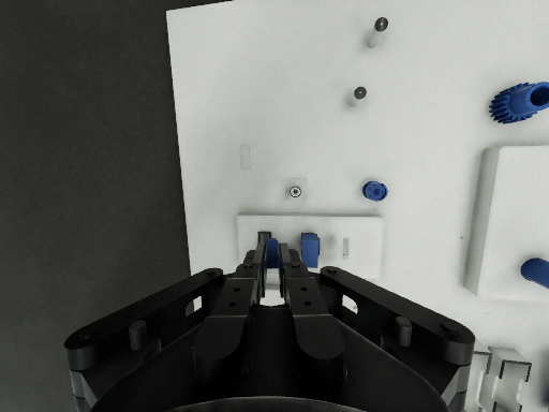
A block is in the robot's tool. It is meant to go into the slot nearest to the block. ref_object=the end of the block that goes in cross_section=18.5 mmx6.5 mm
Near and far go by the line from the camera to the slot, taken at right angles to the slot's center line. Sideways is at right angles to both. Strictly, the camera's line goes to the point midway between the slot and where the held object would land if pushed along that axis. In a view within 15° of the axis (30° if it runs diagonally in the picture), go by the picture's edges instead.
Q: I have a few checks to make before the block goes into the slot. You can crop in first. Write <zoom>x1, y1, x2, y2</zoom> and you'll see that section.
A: <zoom>220, 200, 330, 310</zoom>
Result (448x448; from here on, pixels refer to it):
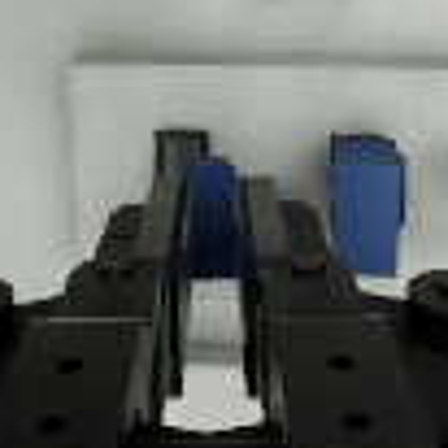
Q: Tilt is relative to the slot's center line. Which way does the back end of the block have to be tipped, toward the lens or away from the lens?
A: Away from the lens
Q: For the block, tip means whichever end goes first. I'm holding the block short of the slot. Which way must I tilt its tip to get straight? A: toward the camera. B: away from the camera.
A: A
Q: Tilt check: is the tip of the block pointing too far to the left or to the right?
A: left
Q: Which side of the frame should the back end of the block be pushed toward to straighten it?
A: Left
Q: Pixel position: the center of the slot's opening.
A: (183, 184)
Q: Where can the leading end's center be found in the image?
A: (214, 200)
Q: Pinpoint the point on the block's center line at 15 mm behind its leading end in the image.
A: (212, 228)
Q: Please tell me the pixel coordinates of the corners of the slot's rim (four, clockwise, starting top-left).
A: (163, 138), (199, 139), (202, 230), (166, 228)
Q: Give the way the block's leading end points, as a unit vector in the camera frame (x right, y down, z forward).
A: [0.01, -0.15, 0.99]
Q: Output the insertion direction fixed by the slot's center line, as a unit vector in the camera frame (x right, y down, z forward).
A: [0.15, -0.17, 0.97]
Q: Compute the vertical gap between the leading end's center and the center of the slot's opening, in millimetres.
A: 1.3
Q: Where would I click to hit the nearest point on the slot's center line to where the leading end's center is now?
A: (181, 186)
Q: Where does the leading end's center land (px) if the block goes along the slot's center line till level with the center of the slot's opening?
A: (215, 198)
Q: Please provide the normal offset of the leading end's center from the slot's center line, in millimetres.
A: 7.1
